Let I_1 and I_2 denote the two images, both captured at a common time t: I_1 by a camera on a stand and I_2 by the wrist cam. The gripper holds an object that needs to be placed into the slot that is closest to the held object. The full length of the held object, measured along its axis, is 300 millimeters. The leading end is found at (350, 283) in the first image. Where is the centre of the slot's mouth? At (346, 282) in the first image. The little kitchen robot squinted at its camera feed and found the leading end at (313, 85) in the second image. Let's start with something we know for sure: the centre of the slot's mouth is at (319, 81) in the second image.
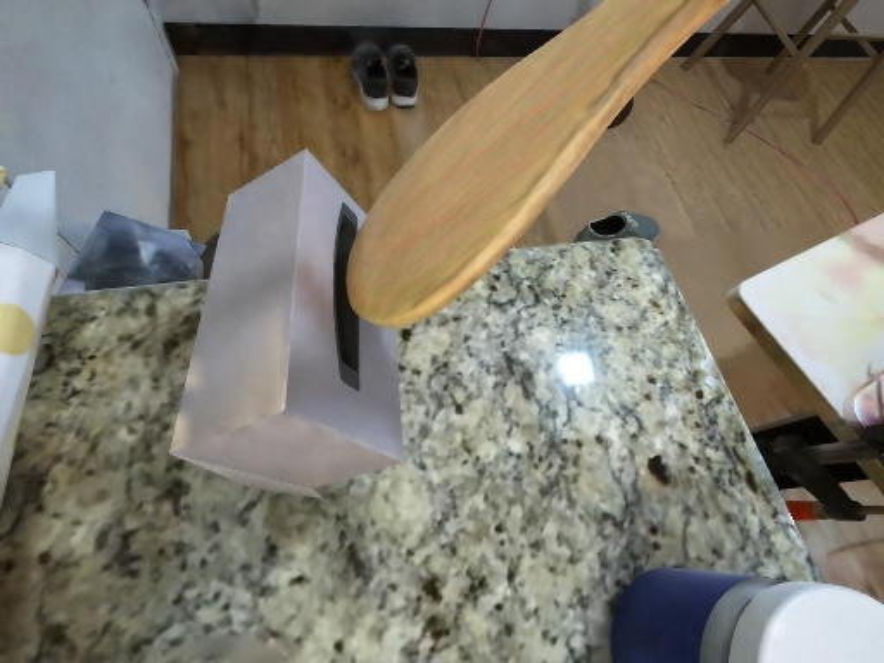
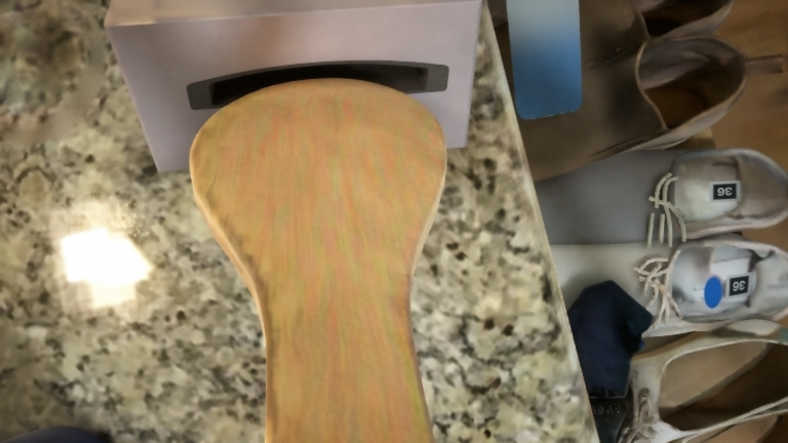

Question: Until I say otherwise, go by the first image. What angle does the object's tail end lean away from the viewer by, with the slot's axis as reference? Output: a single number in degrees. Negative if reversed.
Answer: -11

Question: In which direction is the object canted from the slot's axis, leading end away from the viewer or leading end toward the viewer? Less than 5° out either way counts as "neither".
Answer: away

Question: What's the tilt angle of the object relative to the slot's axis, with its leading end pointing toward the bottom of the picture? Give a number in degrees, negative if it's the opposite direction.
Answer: +12

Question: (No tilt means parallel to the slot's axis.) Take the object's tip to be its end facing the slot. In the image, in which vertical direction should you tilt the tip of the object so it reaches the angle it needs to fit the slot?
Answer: Up

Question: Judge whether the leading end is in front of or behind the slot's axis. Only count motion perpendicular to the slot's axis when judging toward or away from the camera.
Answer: in front

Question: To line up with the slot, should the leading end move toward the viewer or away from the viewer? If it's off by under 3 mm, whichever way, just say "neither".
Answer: neither

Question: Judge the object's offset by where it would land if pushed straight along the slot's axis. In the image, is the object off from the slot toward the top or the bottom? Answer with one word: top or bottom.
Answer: bottom

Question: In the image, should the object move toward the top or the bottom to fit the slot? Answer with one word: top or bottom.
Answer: top

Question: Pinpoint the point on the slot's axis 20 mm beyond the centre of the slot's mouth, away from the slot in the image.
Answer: (396, 258)

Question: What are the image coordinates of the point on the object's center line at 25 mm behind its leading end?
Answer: (400, 241)

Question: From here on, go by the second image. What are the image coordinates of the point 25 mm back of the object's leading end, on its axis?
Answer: (315, 118)

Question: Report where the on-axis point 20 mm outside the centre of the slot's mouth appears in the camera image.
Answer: (323, 125)

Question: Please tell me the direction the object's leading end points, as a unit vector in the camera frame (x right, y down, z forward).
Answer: [-0.13, -0.52, 0.84]

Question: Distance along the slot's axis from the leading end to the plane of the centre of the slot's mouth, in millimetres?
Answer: 2.1 mm

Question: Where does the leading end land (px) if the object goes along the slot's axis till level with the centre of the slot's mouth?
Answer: (313, 81)

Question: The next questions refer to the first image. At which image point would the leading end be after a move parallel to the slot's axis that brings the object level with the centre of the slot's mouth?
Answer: (345, 285)

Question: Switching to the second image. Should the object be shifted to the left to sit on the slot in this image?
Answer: No

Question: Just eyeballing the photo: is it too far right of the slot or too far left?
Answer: It's too far left.
